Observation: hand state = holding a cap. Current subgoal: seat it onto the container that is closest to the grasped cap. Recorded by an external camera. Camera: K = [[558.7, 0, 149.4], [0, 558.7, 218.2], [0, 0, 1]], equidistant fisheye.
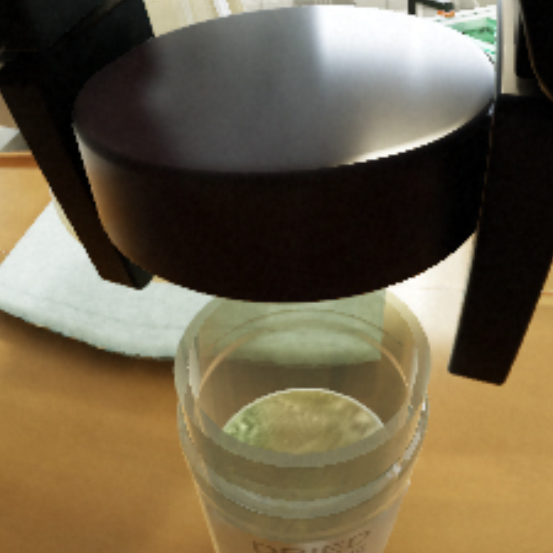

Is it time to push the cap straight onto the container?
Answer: Yes. It's lined up and straight, so push it straight on.
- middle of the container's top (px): [302, 353]
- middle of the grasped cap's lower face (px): [293, 163]
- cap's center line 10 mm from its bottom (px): [285, 80]
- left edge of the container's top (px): [174, 355]
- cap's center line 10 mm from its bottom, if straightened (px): [285, 79]
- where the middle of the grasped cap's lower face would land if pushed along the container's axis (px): [302, 353]
